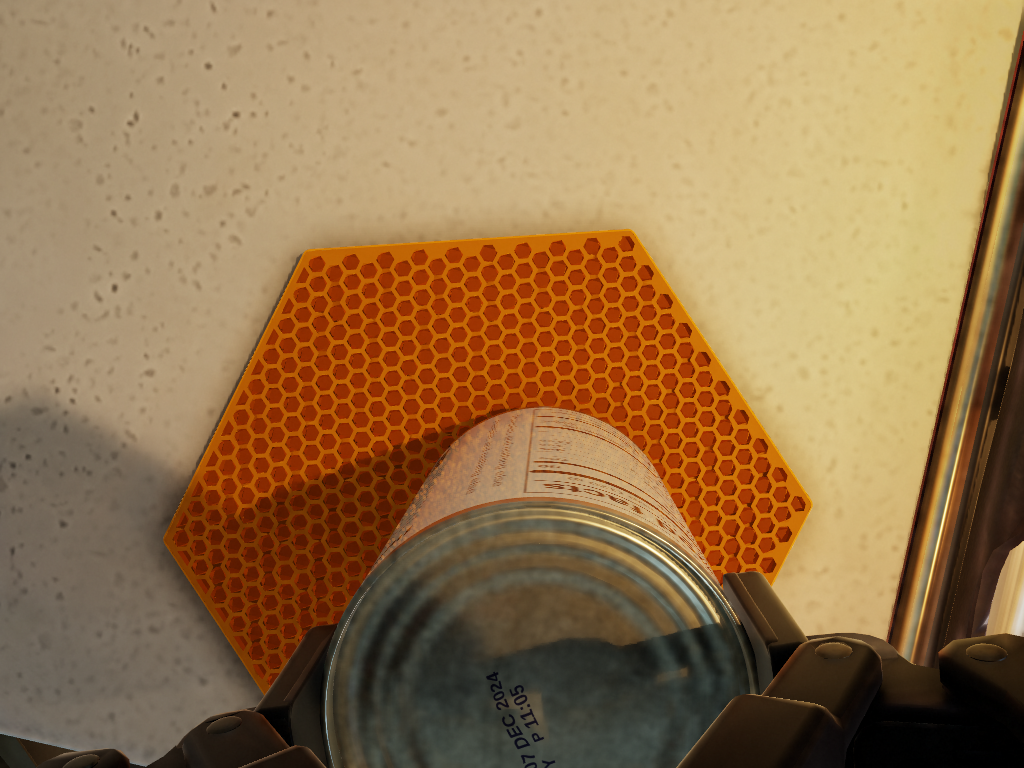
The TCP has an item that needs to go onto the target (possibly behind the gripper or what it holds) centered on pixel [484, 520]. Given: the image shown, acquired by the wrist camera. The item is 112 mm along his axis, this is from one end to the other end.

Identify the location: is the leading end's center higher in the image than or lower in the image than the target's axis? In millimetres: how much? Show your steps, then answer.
Leading end at (543, 533), target at (484, 520)
Gap along the axis ≈ 9.4 mm
Pushed straight on, it lands at (543, 527)
Its miss has a component of 6.6 px down in the image
Scale that way ≈ 3.37 px/mm
Offset = 6.6 / 3.37 = 2.0 mm
So: Lower, 2.0 mm

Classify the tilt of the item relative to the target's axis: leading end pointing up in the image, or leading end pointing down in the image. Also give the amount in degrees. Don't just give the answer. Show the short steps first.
Leading end at (543, 533)
50 mm back along its center line: (542, 592)
If it were straight, that would be at (544, 571)
The difference has a component of 21.3 px down in the image
At about 4.31 px/mm, that's 21.3 / 4.31 = 4.9 mm
Its tail end leans asin(4.9 / 50) = 6° that way, so its leading end points up in the image
So: Up, 6°

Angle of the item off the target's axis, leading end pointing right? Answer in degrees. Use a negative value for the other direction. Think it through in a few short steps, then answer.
Leading end at (543, 533)
50 mm back along its center line: (542, 592)
If it were straight, that would be at (544, 571)
The difference has a component of 2.8 px left
At about 4.32 px/mm, that's 2.8 / 4.32 = 0.6 mm
Its tail end leans asin(0.6 / 50) = 1° that way, so its leading end points right
So: 1
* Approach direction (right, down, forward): [0.03, -0.01, 1.00]
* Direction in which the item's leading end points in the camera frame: [0.04, -0.11, 0.99]
